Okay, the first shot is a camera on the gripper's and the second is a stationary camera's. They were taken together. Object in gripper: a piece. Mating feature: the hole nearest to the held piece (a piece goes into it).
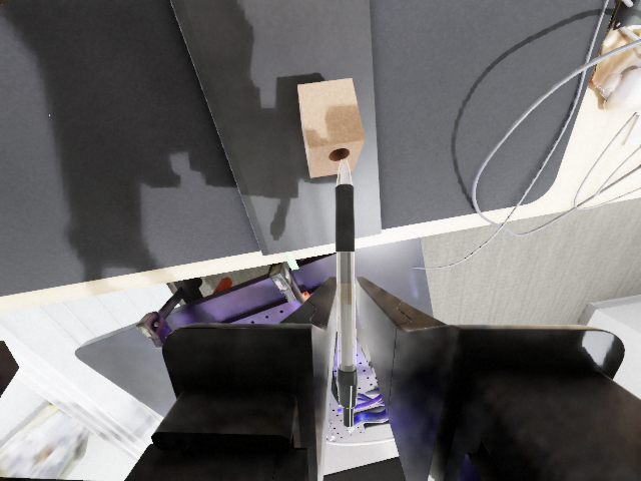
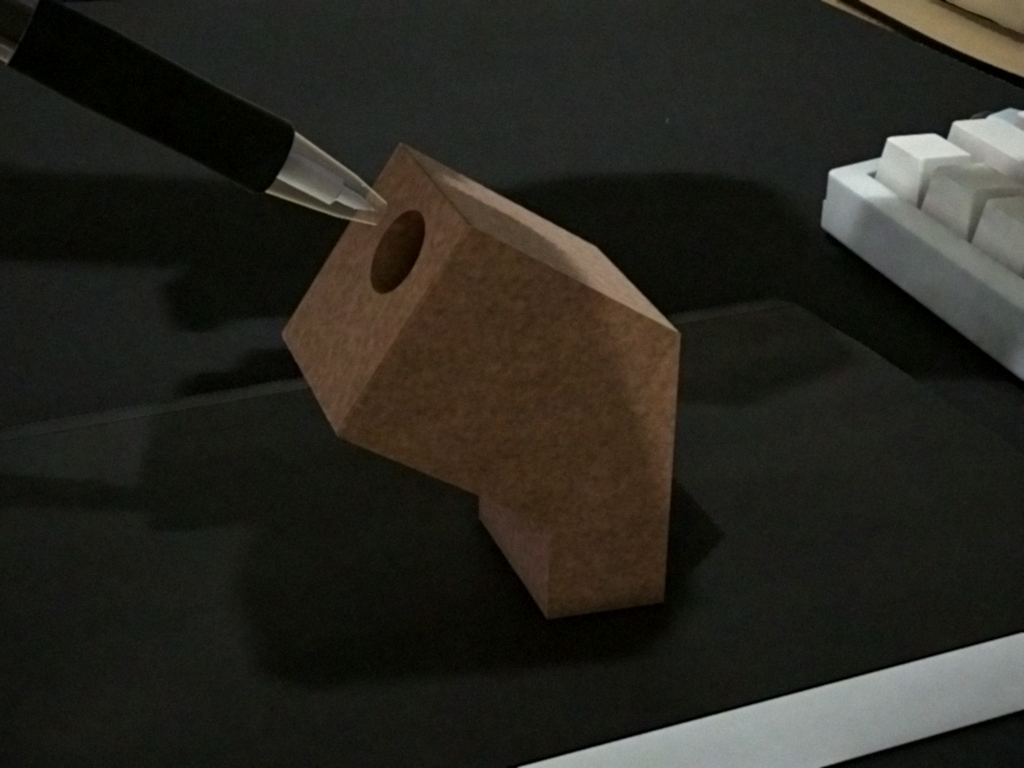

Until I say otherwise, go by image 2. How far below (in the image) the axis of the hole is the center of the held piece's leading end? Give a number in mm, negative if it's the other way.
-3.9

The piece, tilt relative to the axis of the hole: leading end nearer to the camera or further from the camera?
Nearer
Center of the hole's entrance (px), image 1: (339, 155)
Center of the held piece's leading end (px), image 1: (343, 160)
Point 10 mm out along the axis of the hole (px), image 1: (342, 169)
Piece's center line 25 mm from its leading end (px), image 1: (344, 200)
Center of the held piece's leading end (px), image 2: (381, 213)
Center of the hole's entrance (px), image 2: (397, 251)
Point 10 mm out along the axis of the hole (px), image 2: (341, 224)
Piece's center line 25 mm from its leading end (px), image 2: (226, 134)
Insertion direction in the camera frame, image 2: [0.77, 0.36, 0.53]
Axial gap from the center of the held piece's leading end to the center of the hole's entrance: 6.2 mm
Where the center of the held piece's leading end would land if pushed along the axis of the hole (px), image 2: (415, 231)
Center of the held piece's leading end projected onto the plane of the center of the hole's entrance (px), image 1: (342, 150)
